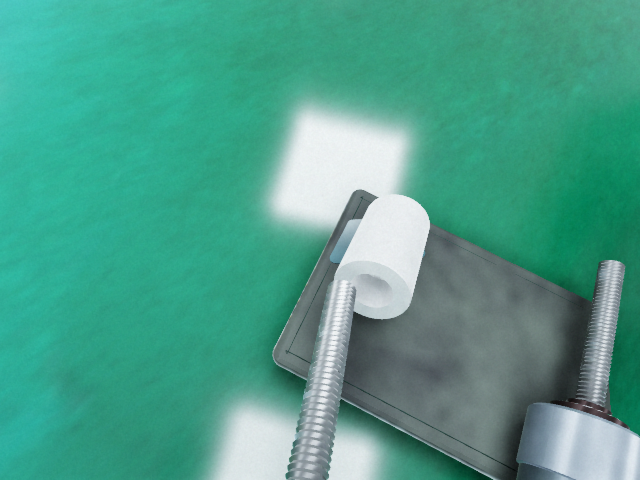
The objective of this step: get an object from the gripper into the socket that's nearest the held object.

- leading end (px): (341, 290)
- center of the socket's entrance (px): (370, 291)
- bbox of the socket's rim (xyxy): [349, 274, 393, 307]
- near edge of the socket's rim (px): (377, 276)
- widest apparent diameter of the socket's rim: 45 px
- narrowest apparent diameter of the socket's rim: 31 px
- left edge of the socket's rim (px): (349, 282)
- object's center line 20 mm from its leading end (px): (330, 351)
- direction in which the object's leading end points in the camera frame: [0.18, -0.63, 0.75]
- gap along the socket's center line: 8.7 mm
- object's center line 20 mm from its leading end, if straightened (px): (315, 347)
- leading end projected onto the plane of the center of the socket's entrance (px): (351, 270)
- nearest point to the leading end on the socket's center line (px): (363, 312)

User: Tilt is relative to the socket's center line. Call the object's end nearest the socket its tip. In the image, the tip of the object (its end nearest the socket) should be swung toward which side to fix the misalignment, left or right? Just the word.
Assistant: right

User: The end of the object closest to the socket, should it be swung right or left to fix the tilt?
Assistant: It should be swung right.

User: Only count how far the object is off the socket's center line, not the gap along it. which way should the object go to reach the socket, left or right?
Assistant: right

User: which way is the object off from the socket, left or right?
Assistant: left

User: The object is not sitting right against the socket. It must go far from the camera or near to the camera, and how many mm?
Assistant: Far from the camera, by 4.9 mm.

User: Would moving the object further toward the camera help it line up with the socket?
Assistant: No
